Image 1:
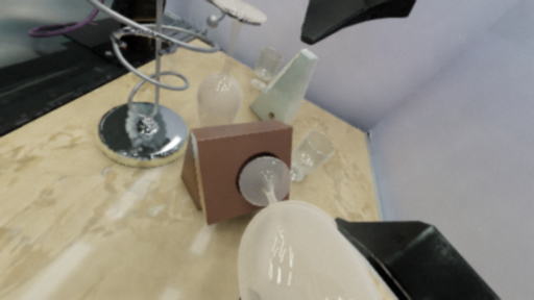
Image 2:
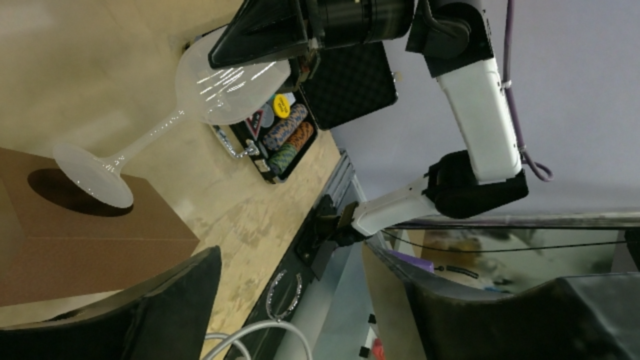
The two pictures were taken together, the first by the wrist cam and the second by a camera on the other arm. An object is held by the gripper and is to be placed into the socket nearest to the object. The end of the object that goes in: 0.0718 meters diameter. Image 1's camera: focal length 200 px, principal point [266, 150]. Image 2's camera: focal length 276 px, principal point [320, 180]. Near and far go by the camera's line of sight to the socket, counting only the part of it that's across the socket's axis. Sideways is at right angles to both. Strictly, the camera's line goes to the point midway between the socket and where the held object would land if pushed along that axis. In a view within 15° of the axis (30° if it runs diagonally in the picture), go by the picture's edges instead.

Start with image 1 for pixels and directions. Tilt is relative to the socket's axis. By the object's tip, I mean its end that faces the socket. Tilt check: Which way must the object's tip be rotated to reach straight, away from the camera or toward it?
The tip must be rotated 18° toward the camera.
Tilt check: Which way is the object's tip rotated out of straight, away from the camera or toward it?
The tip is rotated 18° away from the camera.
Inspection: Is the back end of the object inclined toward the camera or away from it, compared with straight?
The back end is inclined 18° toward the camera.
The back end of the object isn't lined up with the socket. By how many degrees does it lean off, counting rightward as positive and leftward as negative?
-9°
